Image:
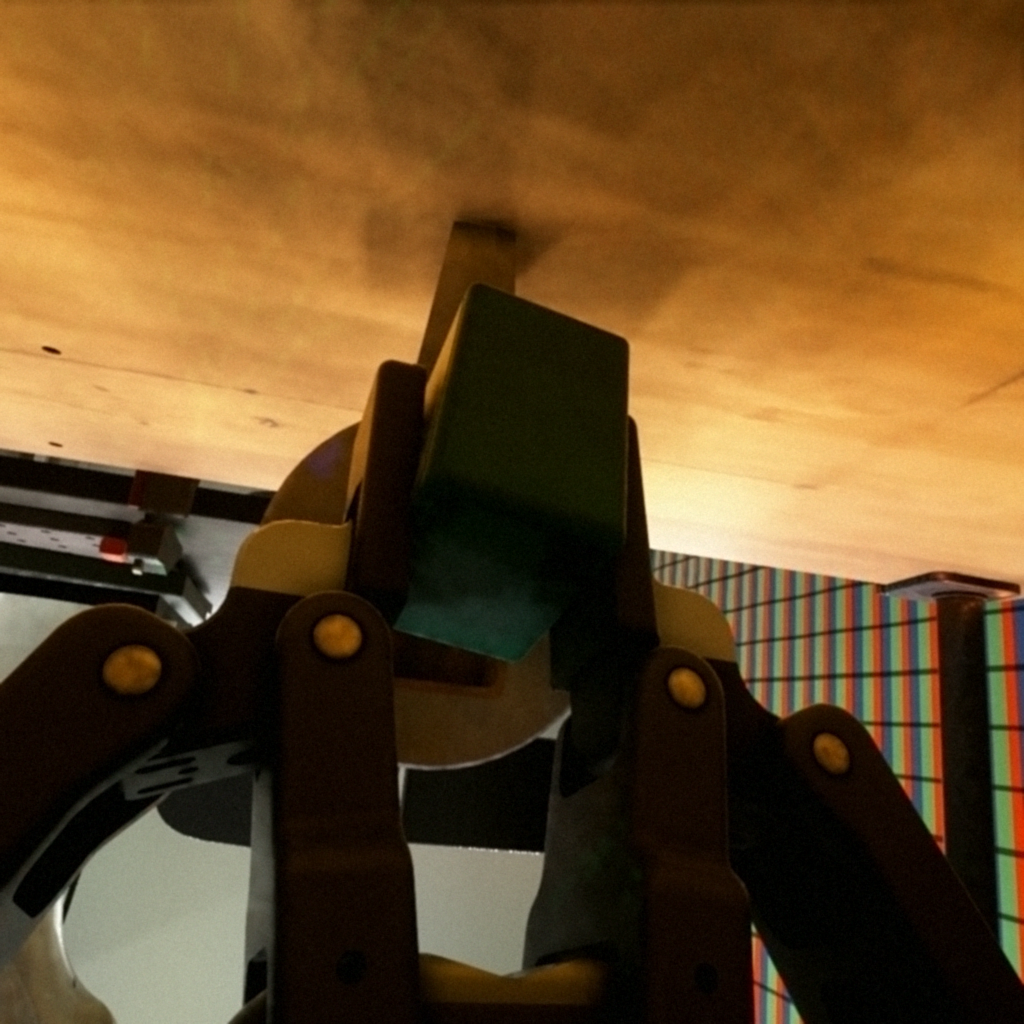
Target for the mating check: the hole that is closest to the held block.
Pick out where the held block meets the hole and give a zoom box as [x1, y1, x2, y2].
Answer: [170, 300, 620, 750]
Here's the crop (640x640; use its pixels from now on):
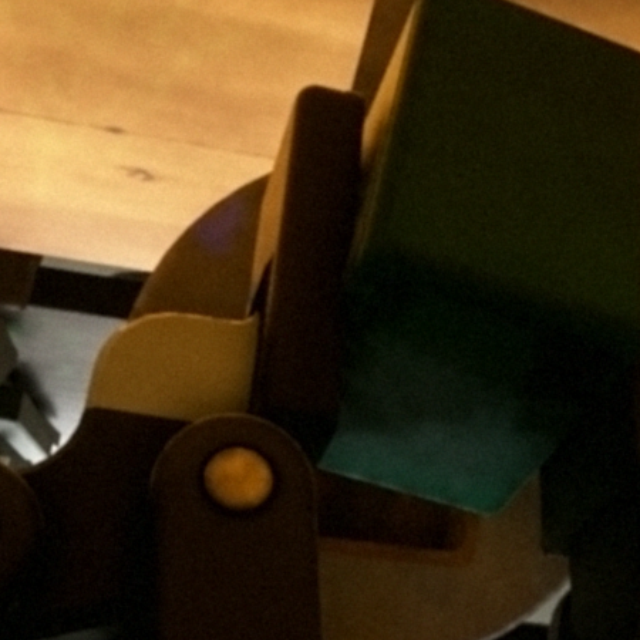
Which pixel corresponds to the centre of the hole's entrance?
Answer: [383, 395]
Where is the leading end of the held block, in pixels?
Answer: [411, 344]
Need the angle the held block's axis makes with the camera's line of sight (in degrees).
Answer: 37 deg
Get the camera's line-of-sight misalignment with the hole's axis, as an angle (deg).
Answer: 11 deg
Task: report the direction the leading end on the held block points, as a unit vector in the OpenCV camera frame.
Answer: [-0.36, 0.55, 0.75]
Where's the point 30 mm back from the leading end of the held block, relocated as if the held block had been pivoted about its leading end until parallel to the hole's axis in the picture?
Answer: [448, 275]
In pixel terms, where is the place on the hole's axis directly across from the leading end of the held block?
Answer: [409, 345]
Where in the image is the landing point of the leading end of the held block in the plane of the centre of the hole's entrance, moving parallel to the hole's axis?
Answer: [385, 393]
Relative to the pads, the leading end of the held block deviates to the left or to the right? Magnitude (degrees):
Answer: left, 1 deg
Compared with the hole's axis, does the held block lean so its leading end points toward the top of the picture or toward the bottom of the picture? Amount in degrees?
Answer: down, 21 deg
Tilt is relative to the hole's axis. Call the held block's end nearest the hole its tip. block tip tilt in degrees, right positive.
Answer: -12
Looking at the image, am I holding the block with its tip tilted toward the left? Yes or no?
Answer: Yes
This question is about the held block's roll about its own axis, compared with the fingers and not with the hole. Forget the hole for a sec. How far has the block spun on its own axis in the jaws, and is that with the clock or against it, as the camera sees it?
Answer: 7 degrees with the clock
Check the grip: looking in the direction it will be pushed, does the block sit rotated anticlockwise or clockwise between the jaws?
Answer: It sits rotated clockwise between the jaws.
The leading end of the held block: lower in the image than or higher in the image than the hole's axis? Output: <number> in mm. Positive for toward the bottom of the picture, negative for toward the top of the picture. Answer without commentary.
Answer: -0.2
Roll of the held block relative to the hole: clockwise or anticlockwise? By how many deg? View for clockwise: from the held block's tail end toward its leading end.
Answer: clockwise, 6 deg
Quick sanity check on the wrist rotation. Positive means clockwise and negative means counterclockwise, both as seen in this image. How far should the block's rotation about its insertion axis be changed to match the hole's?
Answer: -6°
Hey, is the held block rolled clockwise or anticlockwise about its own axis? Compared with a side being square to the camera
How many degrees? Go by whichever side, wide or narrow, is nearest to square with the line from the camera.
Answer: anticlockwise, 16 deg
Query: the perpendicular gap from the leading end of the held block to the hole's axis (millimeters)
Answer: 0.3 mm
